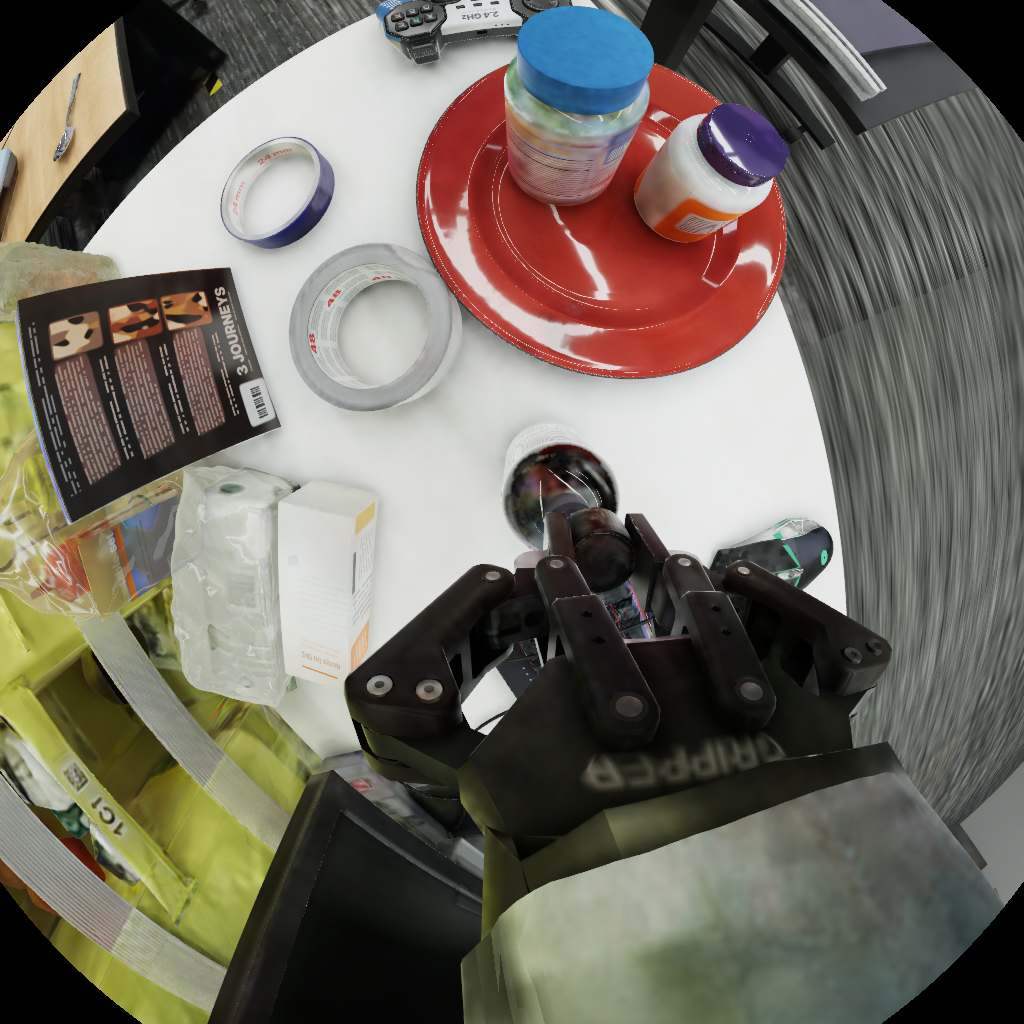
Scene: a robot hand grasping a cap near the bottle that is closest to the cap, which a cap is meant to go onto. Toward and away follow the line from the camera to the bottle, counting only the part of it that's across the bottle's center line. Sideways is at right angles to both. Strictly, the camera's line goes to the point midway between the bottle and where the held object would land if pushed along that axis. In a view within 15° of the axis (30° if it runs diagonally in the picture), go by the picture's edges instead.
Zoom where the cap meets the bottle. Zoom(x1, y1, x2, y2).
zoom(510, 460, 660, 610)
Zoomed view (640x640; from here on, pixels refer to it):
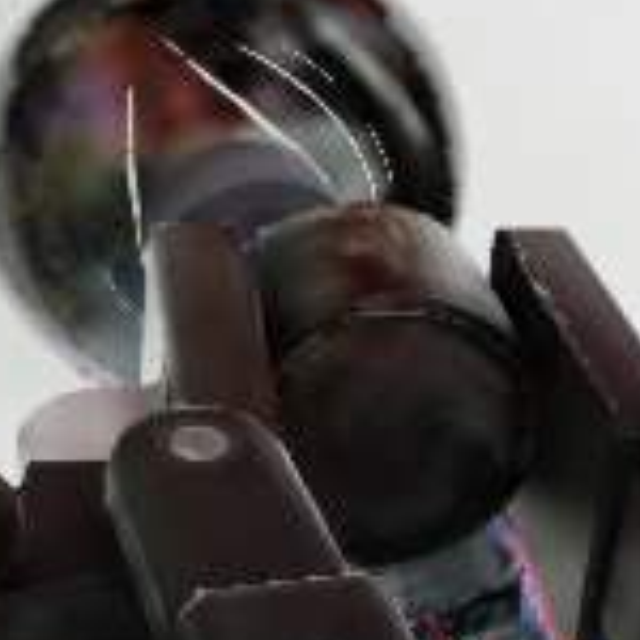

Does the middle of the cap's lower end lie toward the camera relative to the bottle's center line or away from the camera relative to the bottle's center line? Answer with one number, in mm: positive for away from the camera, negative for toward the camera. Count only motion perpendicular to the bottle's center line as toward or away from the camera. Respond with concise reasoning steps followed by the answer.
Leading end at x=349, y=332, bottle at x=264, y=291
Gap along the axis ≈ 8.3 mm
Pushed straight on, it lands at x=334, y=300
Its miss has a component of 35.5 px away from the camera
Scale that way ≈ 9.62 px/mm
Offset = 35.5 / 9.62 = 3.7 mm
Answer: 3.7

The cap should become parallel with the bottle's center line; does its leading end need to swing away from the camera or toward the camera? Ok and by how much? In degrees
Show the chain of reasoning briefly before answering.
Leading end at x=349, y=332
20 mm back along its center line: x=390, y=444
If it were straight, that would be at x=390, y=421
The difference has a component of 21.7 px away from the camera
At about 10.71 px/mm, that's 21.7 / 10.71 = 2.0 mm
Its tail end leans asin(2.0 / 20) = 6° that way, so its leading end points toward the camera
Answer: Away, 6 degrees
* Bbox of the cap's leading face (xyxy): [204, 200, 490, 455]
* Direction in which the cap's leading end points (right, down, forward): [-0.01, -0.41, 0.91]
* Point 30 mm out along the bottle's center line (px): x=312, y=420
